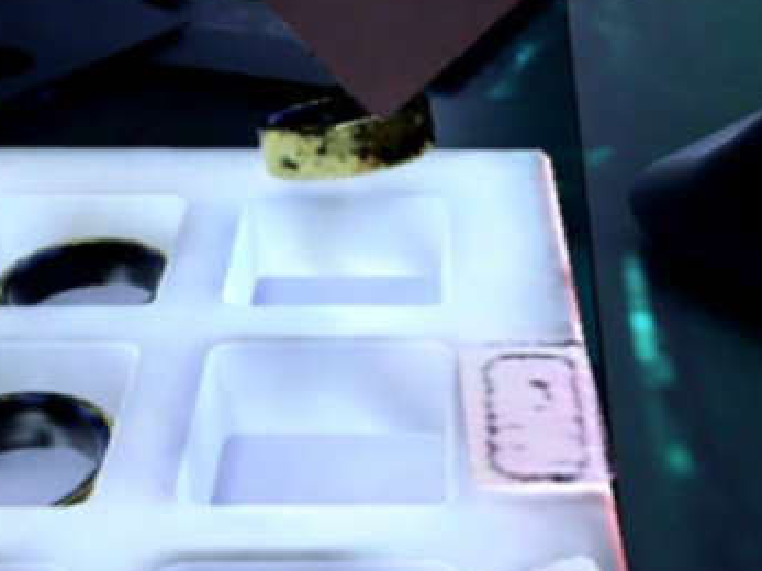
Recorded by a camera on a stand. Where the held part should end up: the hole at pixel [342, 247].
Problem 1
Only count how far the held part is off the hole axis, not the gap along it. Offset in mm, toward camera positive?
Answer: -14 mm
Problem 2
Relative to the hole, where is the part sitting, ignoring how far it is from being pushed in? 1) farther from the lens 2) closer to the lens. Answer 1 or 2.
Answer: 1
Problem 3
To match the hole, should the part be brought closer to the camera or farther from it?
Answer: Closer
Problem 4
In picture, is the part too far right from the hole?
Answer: Yes
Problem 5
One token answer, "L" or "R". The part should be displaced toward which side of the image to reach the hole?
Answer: L
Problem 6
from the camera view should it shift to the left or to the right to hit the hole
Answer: to the left
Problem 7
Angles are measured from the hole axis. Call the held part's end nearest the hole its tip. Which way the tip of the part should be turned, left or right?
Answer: It should be turned to the left.
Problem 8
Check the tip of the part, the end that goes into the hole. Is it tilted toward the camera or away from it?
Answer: Toward the camera
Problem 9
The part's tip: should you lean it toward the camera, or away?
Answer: away
